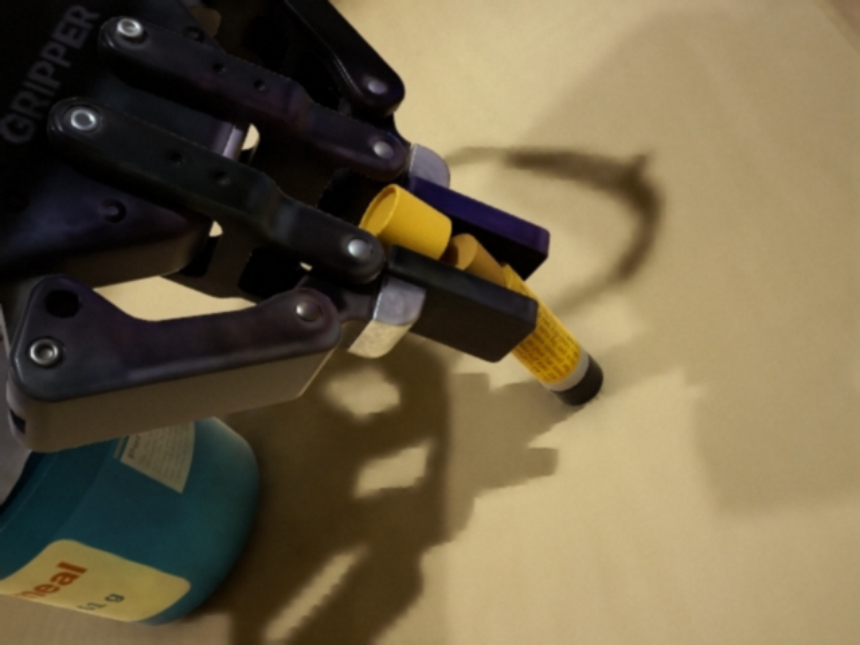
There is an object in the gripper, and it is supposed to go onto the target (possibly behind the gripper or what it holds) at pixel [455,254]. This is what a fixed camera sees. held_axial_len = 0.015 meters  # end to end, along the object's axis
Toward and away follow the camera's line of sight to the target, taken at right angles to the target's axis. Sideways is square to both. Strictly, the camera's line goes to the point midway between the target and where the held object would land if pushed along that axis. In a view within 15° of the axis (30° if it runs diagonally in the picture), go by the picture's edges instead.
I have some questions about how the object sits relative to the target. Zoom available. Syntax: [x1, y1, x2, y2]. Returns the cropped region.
[340, 150, 500, 310]
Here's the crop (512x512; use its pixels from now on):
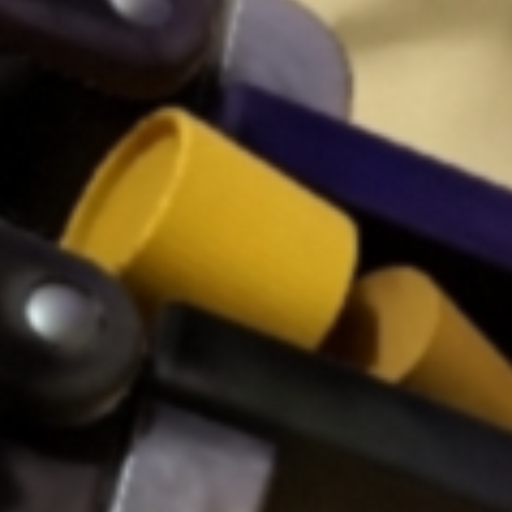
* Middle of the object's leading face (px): (292, 309)
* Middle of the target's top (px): (369, 334)
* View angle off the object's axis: 66.1°
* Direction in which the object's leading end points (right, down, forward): [0.78, 0.44, 0.44]
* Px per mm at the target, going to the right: 14.0
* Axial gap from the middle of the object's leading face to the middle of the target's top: 4.9 mm
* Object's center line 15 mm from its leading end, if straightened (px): (169, 186)
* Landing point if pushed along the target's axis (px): (329, 347)
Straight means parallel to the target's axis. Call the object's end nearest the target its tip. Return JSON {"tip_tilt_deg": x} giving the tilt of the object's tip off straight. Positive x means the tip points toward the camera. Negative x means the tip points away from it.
{"tip_tilt_deg": 14.0}
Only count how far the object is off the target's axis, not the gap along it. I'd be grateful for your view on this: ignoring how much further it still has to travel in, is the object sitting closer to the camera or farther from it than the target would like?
farther
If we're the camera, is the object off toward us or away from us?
away from us
